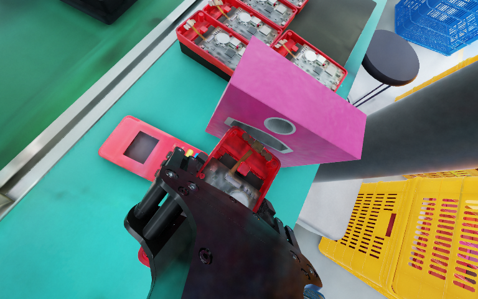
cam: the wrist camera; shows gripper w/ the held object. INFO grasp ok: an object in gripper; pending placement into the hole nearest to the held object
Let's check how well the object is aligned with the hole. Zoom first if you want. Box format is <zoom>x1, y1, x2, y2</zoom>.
<zoom>200, 100, 340, 240</zoom>
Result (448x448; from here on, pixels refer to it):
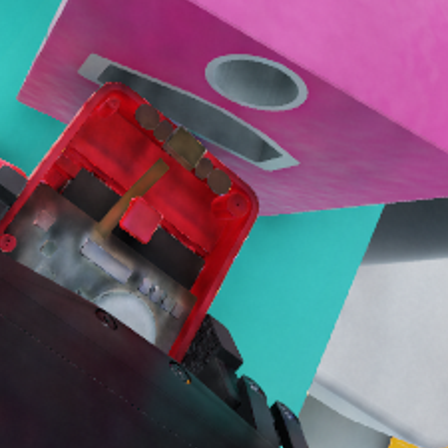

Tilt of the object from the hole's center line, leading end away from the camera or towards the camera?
away

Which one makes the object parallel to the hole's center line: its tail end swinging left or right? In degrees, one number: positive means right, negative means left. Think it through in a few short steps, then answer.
Leading end at (185, 140)
50 mm back along its center line: (97, 280)
If it were straight, that would be at (129, 299)
The difference has a component of 35.9 px left
At about 3.64 px/mm, that's 35.9 / 3.64 = 9.9 mm
Its tail end leans asin(9.9 / 50) = 11° that way, so its leading end points right
Answer: 11
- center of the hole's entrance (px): (195, 115)
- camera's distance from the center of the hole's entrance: 16.2 cm
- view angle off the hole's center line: 66°
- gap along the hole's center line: 8.8 mm
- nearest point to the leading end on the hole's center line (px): (186, 140)
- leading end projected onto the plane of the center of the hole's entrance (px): (194, 115)
